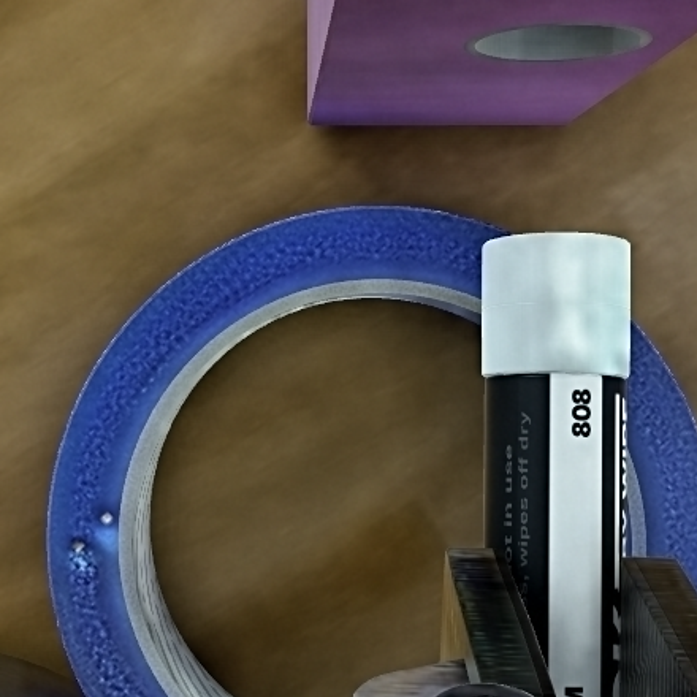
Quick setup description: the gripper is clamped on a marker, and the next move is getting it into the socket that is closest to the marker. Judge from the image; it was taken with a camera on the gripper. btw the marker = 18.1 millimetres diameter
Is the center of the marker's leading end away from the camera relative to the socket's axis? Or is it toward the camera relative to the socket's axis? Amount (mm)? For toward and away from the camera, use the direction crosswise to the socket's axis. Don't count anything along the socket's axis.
2.3 mm away
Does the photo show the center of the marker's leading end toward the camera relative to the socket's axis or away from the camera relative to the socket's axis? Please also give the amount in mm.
2.3 mm away
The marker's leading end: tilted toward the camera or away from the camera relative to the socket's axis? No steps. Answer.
away
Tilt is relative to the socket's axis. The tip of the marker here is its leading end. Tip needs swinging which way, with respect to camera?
Toward the camera.
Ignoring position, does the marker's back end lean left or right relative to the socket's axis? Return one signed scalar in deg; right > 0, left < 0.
0
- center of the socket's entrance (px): [556, 43]
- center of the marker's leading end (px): [555, 244]
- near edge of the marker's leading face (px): [555, 231]
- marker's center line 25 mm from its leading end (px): [554, 444]
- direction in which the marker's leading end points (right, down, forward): [0.02, -1.00, 0.07]
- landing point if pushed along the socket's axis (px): [555, 47]
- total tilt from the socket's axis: 6°
